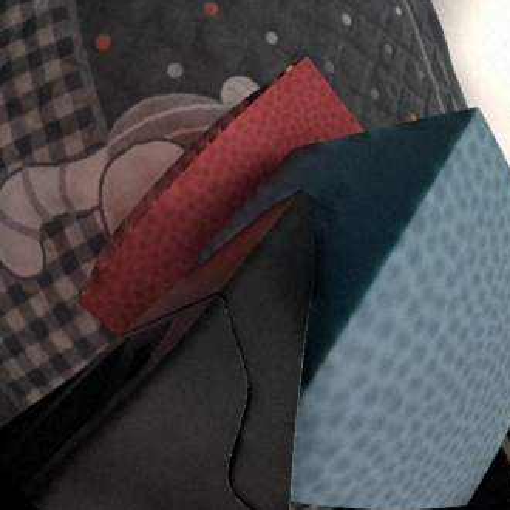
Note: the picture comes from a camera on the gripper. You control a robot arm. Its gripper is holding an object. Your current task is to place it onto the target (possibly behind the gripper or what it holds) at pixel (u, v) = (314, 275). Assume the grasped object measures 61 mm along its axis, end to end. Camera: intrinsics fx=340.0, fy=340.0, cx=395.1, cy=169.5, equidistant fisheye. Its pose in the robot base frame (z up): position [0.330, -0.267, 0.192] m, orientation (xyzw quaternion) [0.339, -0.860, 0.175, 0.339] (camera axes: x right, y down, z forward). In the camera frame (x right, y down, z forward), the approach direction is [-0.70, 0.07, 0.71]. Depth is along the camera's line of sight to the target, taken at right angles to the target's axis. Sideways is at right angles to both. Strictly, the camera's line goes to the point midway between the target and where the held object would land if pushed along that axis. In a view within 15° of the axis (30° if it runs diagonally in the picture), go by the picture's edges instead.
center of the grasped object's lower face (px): (298, 290)
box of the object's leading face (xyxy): [155, 146, 400, 406]
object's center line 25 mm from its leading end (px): (349, 314)
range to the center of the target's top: 10.8 cm
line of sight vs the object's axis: 31 deg
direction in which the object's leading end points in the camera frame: [-0.70, 0.06, 0.71]
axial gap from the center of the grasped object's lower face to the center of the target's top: 3.3 mm
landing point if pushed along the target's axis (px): (293, 288)
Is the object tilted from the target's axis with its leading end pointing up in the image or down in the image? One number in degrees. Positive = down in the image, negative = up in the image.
-1
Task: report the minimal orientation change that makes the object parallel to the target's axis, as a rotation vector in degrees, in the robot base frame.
[1, 0, 0]
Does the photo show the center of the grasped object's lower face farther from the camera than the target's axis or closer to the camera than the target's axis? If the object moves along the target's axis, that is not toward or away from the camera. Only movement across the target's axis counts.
closer
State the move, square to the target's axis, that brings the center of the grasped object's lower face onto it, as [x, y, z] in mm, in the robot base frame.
[-3.5, -7.1, 0.0]
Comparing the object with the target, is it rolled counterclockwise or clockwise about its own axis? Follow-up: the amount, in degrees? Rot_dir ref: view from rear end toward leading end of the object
0 deg
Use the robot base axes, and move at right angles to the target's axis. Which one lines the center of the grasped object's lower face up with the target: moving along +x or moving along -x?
-x
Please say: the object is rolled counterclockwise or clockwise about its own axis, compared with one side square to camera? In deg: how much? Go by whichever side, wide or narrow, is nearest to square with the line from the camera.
11 deg clockwise
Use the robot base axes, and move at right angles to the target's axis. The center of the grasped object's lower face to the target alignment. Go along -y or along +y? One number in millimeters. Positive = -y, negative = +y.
7.1
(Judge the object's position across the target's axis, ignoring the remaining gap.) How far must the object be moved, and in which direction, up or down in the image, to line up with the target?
6.0 mm up
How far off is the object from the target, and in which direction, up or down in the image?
6.0 mm down
